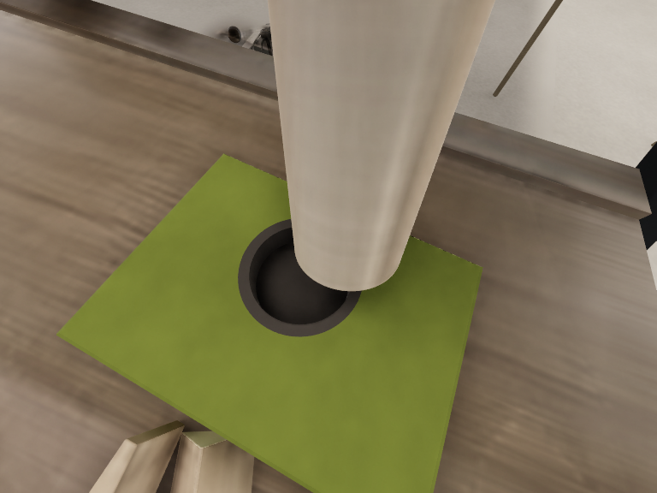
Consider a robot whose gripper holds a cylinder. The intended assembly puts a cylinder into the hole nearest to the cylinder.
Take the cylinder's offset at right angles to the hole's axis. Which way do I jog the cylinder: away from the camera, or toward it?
toward
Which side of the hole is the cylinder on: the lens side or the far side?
the far side
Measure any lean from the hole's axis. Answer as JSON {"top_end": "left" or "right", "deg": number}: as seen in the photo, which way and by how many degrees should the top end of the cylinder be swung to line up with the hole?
{"top_end": "right", "deg": 4}
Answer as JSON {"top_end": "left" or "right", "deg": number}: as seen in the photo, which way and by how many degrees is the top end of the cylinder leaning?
{"top_end": "left", "deg": 4}
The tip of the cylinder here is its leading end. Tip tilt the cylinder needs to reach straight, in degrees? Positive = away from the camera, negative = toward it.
+17°
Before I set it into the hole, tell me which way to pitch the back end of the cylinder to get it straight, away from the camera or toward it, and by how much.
Toward the camera by 17°
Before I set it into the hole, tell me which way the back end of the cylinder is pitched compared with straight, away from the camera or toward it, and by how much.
Away from the camera by 17°
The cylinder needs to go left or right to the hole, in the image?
Left
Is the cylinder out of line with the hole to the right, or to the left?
right
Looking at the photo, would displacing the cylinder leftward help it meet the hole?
Yes
